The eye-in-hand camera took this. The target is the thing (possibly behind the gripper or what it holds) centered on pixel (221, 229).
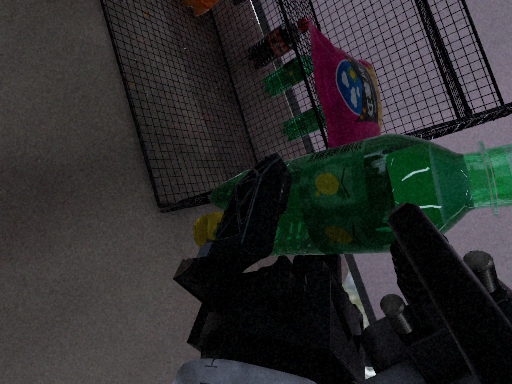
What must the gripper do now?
Tilt the gripped bottle's back end 7 degrees up in the image, pivoting on its leading end. Move the gripped bottle 7 mm down in the image and 7 mm farther from the camera. Then push it straight on.

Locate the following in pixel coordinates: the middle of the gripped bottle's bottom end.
(233, 216)

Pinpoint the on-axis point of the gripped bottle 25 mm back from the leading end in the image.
(261, 211)

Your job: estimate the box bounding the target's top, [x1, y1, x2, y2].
[208, 211, 233, 247]

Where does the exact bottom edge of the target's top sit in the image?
(226, 246)

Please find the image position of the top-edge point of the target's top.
(216, 211)

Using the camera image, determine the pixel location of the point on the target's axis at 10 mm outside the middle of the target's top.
(231, 226)

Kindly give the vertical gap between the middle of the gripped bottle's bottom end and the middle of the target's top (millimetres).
21

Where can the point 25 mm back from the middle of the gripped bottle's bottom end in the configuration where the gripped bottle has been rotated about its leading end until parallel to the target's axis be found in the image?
(260, 207)

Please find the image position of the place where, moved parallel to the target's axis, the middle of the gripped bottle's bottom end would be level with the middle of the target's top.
(213, 222)
